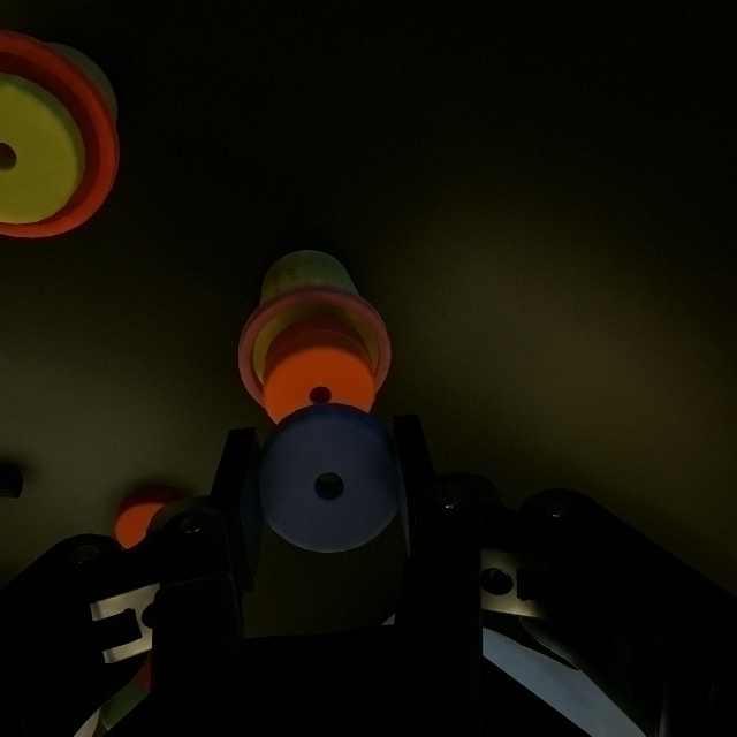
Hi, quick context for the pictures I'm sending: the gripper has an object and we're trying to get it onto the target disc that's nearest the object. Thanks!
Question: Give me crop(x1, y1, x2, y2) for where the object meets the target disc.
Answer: crop(100, 190, 530, 620)
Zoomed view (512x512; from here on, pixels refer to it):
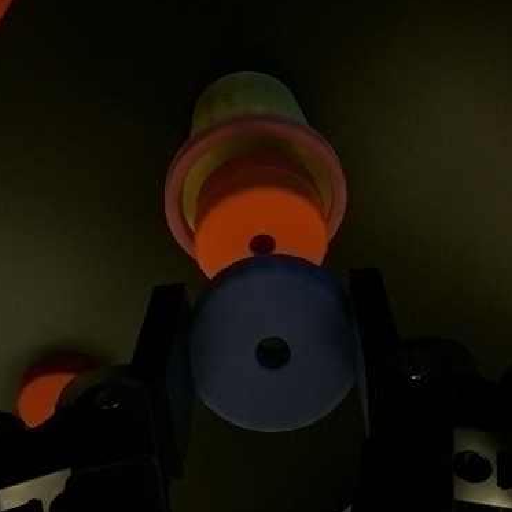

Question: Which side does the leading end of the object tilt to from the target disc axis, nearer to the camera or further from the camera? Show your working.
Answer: If it were straight, the object would be seen about 41° from end-on
It's seen about 22° from end-on
Its tail end leans 41 - 22 = 19° nearer to the camera, so its leading end points further from the camera
Answer: further

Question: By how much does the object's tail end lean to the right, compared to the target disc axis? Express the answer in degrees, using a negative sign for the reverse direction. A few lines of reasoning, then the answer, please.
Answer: Leading end at x=273, y=332
10 mm back along its center line: x=273, y=351
If it were straight, that would be at x=278, y=364
The difference has a component of 3.2 px to the left
At about 4.84 px/mm, that's 3.2 / 4.84 = 0.7 mm
Its tail end leans asin(0.7 / 10) = 4° that way, so its leading end points to the right
Answer: -4

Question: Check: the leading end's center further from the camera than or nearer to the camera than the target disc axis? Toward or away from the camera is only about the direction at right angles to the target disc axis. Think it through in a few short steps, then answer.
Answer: Leading end at x=273, y=332, target disc at x=263, y=245
Gap along the axis ≈ 46.4 mm
Pushed straight on, it lands at x=256, y=218
Its miss has a component of 27.6 px nearer to the camera
Scale that way ≈ 3.08 px/mm
Offset = 27.6 / 3.08 = 9.0 mm
Answer: nearer

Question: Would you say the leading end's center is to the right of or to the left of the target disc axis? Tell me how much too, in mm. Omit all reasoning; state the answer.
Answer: 0.7 mm left

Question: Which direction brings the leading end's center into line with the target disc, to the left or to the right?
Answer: right

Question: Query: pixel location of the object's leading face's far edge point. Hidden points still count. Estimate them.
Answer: x=283, y=409

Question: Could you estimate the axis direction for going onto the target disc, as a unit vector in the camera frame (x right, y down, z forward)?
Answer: [-0.15, -0.53, 0.83]

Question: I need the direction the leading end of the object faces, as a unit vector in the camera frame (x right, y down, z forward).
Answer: [-0.05, -0.23, 0.97]
